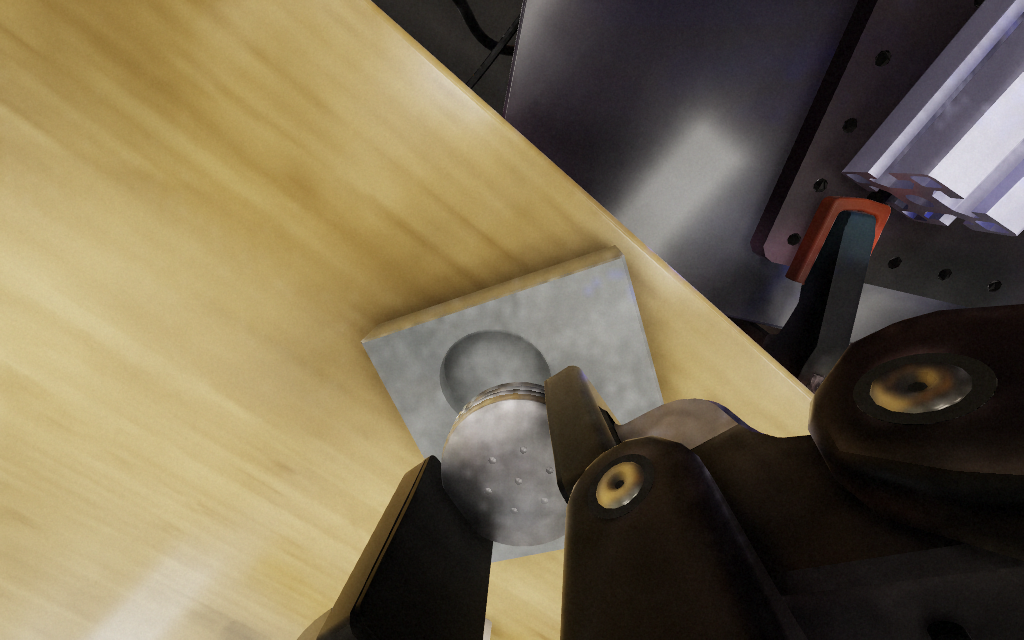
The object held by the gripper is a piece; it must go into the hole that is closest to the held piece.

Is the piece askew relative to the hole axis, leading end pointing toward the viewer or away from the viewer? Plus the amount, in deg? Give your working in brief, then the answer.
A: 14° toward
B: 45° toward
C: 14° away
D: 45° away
If it were straight, the piece would be seen about 41° from end-on
It's seen about 27° from end-on
Its back end leans 41 - 27 = 14° toward the viewer, so its leading end points away from the viewer
Final answer: C
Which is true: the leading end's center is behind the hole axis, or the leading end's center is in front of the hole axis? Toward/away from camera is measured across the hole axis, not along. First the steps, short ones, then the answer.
Leading end at (520, 452), hole at (494, 381)
Gap along the axis ≈ 42.7 mm
Pushed straight in, it lands at (527, 358)
Its miss has a component of 28.1 px toward the viewer
Scale that way ≈ 2.79 px/mm
Offset = 28.1 / 2.79 = 10.1 mm
Final answer: in front
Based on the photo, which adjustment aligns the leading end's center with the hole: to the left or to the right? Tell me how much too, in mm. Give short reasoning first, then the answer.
Leading end at (520, 452), hole at (494, 381)
Gap along the axis ≈ 42.7 mm
Pushed straight in, it lands at (527, 358)
Its miss has a component of 29.1 px to the right
Scale that way ≈ 3.18 px/mm
Offset = 29.1 / 3.18 = 9.2 mm
Final answer: left, 9.2 mm
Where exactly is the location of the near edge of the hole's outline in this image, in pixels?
(501, 330)
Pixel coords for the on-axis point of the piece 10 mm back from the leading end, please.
(519, 479)
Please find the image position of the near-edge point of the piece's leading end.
(532, 382)
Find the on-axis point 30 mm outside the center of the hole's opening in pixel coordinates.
(481, 444)
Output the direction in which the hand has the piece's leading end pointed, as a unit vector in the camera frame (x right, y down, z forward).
[0.06, -0.15, 0.99]
